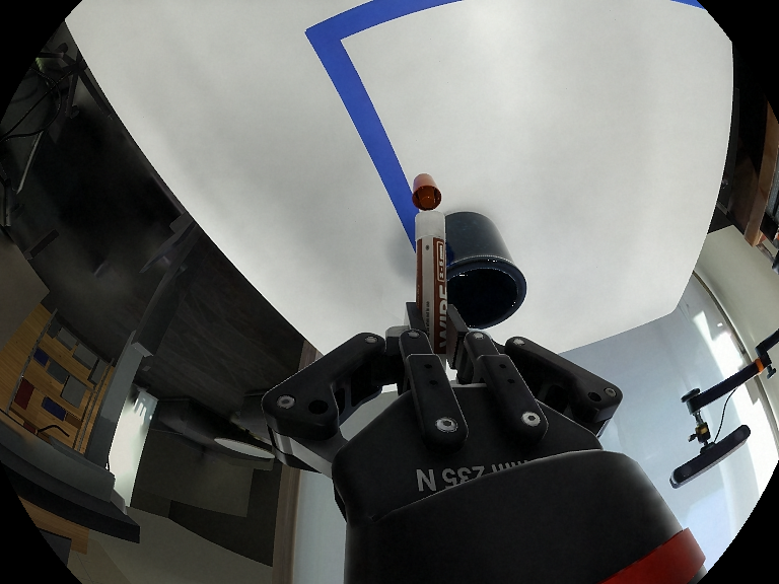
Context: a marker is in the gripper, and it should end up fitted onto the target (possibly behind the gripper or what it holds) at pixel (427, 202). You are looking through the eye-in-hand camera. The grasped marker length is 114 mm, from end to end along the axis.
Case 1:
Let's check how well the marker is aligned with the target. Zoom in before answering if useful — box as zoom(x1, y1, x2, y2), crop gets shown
zoom(370, 170, 480, 280)
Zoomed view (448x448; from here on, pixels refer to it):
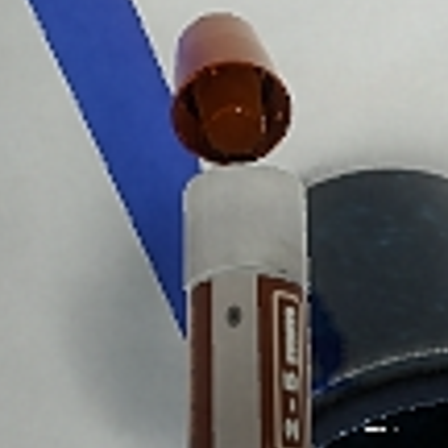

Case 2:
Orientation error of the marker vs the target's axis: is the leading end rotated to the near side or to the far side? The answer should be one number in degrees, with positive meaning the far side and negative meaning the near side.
-31

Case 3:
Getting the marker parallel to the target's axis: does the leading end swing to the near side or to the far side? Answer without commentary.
far side

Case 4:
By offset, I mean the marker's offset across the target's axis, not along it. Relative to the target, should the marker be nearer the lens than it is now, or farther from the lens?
Nearer

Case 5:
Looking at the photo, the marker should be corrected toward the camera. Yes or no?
Yes

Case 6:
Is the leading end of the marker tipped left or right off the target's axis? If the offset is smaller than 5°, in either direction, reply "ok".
right
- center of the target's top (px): (235, 132)
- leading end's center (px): (244, 189)
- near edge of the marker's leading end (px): (233, 163)
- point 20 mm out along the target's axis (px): (249, 203)
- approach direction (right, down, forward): [0.01, -0.73, 0.69]
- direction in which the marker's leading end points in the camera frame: [0.02, -0.98, 0.19]
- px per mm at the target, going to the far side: 5.8
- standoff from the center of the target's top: 5.7 mm
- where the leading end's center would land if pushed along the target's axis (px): (240, 170)
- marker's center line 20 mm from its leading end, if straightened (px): (258, 267)
